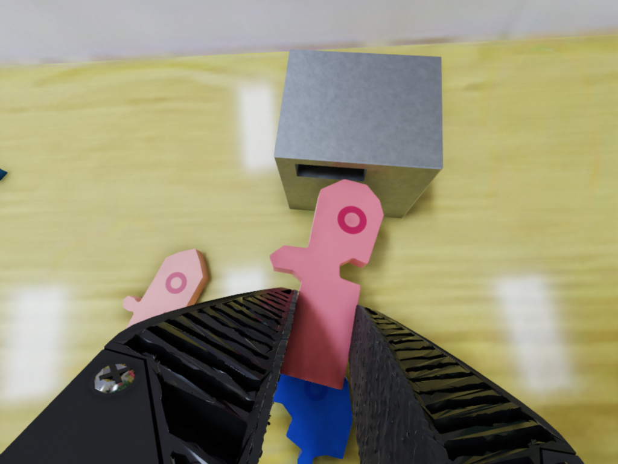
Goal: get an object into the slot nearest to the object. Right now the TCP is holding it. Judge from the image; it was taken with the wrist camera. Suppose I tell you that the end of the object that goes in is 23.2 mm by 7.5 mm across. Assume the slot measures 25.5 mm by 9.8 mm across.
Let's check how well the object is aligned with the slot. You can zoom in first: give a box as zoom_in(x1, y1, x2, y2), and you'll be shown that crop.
zoom_in(210, 140, 510, 440)
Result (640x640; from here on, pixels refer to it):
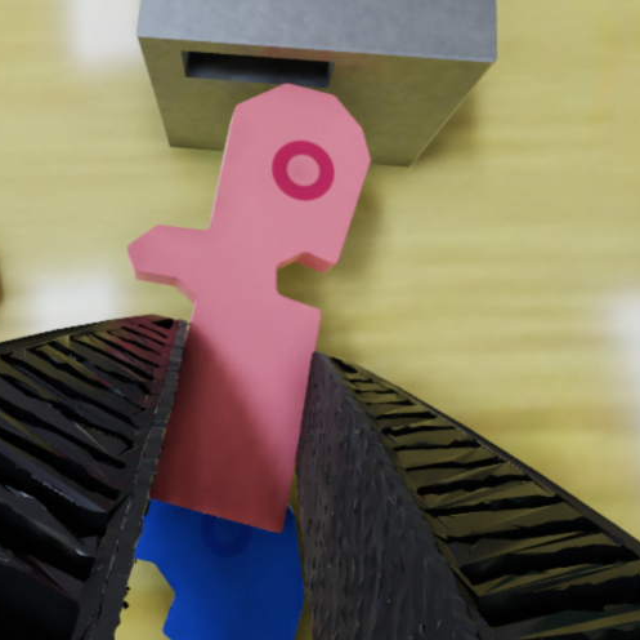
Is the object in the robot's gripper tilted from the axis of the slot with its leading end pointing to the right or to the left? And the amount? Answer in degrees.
right, 8.8°
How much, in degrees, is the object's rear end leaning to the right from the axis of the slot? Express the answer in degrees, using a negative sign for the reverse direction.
-8.8
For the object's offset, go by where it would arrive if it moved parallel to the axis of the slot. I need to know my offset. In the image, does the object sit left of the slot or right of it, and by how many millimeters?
Right of it, 9 mm
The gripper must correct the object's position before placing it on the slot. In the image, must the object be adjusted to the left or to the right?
To the left
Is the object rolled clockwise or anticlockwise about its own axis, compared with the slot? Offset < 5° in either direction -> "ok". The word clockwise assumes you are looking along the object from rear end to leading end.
clockwise
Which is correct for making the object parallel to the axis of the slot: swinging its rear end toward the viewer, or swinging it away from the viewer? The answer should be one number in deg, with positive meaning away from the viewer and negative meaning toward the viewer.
3.8
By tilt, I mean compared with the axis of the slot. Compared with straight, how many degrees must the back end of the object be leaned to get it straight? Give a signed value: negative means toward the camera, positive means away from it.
+3.8°
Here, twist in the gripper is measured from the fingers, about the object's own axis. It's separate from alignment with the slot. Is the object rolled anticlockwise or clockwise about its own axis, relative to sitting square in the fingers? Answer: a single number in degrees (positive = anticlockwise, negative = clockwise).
0.1
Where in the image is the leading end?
[307, 98]
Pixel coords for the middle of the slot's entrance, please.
[256, 70]
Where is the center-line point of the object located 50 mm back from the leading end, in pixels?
[234, 396]
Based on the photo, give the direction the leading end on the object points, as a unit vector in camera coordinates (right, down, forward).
[0.26, -0.91, 0.31]
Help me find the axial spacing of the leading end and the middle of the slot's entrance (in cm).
0.4 cm
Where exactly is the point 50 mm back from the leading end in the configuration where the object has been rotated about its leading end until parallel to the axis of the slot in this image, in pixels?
[285, 406]
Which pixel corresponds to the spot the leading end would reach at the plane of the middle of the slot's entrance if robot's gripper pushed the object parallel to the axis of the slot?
[308, 74]
